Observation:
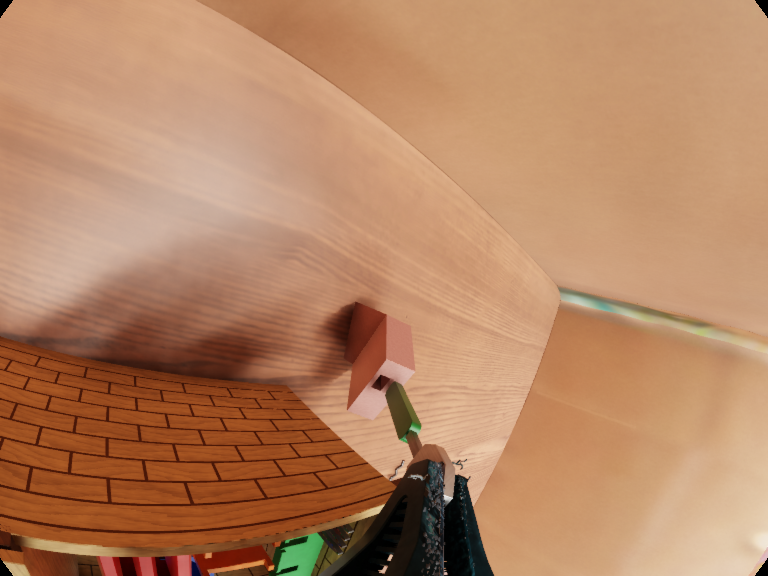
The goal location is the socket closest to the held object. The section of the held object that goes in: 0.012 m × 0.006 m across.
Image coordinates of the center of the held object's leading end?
[393, 388]
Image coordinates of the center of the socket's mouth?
[380, 382]
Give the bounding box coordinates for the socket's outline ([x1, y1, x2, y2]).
[370, 374, 390, 391]
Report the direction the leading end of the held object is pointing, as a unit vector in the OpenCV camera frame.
[-0.11, -0.06, 0.99]
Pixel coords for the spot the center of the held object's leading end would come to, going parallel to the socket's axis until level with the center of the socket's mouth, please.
[393, 386]
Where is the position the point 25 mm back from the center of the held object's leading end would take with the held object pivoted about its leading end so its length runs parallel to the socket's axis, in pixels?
[393, 418]
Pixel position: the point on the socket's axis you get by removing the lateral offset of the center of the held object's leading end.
[380, 385]
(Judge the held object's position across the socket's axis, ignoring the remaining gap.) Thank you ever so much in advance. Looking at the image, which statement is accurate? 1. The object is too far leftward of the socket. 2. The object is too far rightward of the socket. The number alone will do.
2
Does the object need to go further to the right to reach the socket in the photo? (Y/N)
N
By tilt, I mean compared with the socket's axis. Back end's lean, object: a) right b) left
a
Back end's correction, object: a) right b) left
b
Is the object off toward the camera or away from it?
away
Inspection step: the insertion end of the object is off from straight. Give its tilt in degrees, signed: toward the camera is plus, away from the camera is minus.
-23.8°
